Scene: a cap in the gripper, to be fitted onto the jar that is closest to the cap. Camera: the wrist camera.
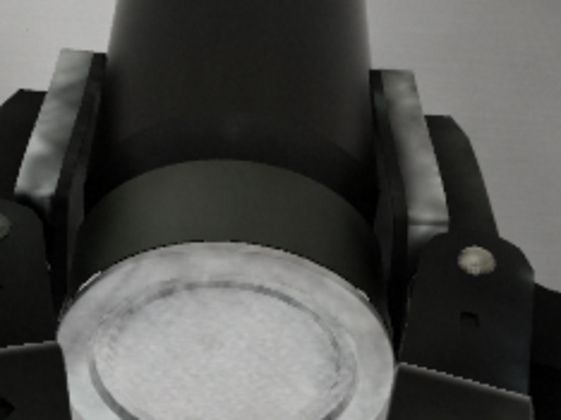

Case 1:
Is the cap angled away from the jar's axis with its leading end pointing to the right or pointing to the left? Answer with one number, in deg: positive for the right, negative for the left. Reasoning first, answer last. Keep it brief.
Leading end at [227, 276]
10 mm back along its center line: [224, 347]
If it were straight, that would be at [223, 347]
The difference has a component of 0.1 px to the right
At about 8.33 px/mm, that's 0.1 / 8.33 = 0.0 mm
Its back end leans asin(0.0 / 10) = 0° that way
=> 0
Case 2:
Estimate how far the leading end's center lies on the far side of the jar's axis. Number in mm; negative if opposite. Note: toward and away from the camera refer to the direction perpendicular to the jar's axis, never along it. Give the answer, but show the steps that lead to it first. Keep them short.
Leading end at [227, 276], jar at [231, 227]
Gap along the axis ≈ 4.5 mm
Pushed straight on, it lands at [228, 246]
Its miss has a component of 18.5 px further from the camera
Scale that way ≈ 5.34 px/mm
Offset = 18.5 / 5.34 = 3.5 mm
=> +3.5
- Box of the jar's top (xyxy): [76, 112, 387, 330]
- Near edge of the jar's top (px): [237, 111]
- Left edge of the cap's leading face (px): [69, 267]
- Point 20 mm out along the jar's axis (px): [225, 371]
